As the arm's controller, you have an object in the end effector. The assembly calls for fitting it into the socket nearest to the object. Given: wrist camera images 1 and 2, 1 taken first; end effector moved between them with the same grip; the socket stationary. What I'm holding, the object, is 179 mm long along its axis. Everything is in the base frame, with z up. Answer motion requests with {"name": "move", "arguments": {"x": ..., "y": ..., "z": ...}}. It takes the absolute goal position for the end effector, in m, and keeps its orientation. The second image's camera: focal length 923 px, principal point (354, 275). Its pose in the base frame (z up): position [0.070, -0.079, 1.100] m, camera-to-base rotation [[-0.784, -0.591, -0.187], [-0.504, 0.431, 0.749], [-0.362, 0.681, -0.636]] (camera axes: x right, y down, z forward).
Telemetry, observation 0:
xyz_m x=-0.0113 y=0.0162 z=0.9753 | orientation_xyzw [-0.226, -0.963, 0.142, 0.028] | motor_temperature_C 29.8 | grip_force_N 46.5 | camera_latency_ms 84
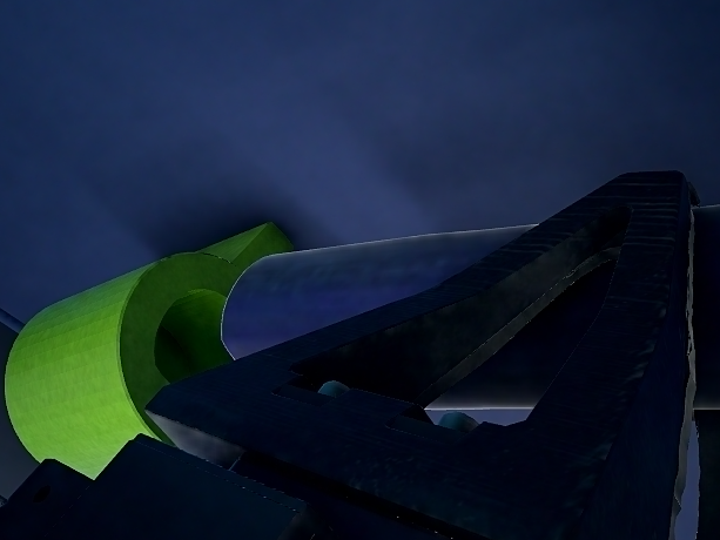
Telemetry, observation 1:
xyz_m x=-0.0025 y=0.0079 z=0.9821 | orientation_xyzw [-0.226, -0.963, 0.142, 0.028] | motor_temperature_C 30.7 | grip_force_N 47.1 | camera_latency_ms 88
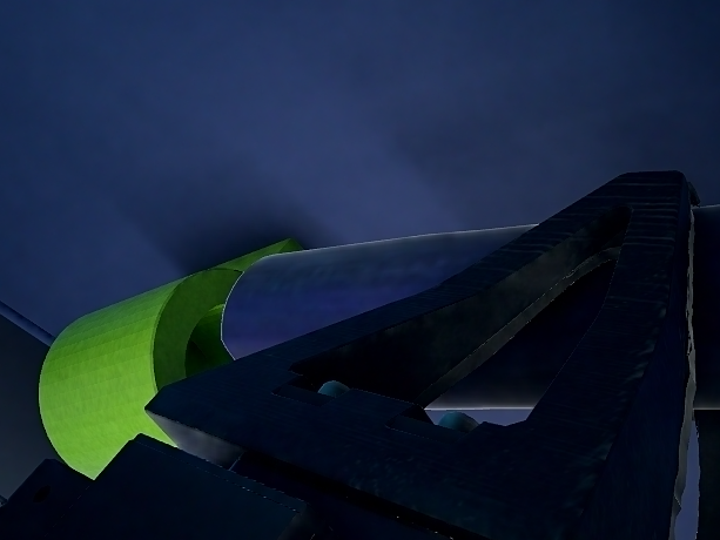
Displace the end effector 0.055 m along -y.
{"name": "move", "arguments": {"x": -0.0025, "y": -0.0471, "z": 0.9821}}
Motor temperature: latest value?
30.7 C
